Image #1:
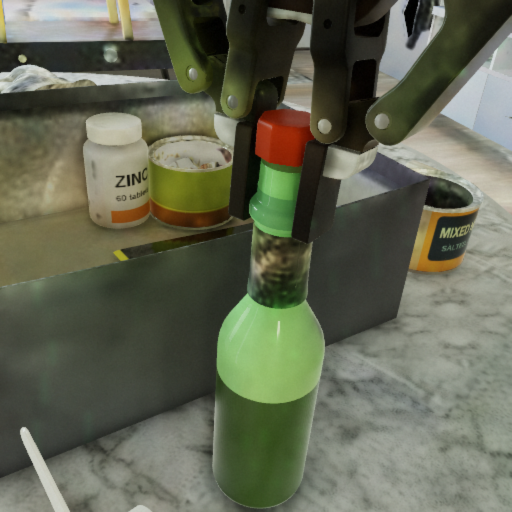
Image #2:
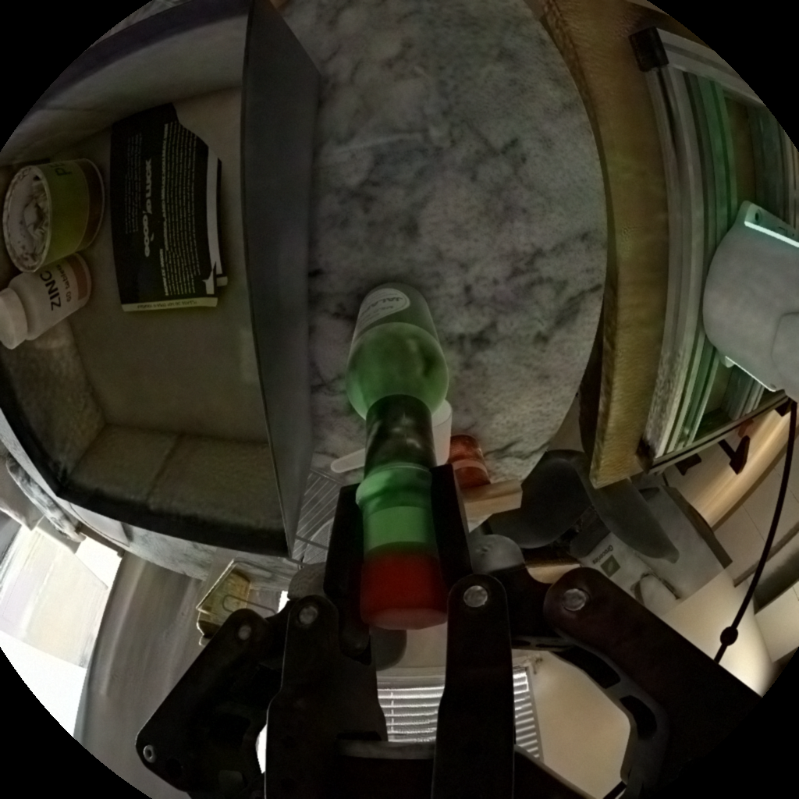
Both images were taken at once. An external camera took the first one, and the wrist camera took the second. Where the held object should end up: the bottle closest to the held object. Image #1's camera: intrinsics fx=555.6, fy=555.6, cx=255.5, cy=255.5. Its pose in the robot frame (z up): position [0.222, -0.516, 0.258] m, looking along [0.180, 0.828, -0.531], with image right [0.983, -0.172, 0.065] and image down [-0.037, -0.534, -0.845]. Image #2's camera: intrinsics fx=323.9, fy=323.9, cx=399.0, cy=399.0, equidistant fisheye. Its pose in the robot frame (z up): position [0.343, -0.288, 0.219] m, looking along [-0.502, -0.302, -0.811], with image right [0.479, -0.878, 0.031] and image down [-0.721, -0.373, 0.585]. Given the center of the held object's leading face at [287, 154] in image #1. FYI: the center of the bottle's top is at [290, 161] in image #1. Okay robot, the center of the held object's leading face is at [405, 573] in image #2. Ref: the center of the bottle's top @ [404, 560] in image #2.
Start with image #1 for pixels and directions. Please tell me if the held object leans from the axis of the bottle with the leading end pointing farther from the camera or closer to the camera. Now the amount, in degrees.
closer, 1°

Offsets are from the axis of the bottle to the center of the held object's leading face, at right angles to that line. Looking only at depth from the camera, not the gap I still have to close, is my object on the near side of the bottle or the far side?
It's on the near side.

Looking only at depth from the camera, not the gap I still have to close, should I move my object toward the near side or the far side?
Toward the far side.

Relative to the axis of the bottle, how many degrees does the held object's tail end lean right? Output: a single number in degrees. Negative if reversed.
0

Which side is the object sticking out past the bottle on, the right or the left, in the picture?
left
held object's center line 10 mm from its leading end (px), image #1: [290, 127]
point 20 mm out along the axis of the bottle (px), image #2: [407, 630]
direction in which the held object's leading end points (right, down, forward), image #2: [-0.02, -0.57, 0.82]
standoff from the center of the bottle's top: 3.2 mm
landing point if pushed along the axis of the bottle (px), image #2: [405, 563]
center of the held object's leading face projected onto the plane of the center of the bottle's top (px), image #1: [287, 162]

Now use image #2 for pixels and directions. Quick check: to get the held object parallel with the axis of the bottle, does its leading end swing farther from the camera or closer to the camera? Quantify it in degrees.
closer, 1°

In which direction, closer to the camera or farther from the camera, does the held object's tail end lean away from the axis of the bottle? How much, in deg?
closer, 1°
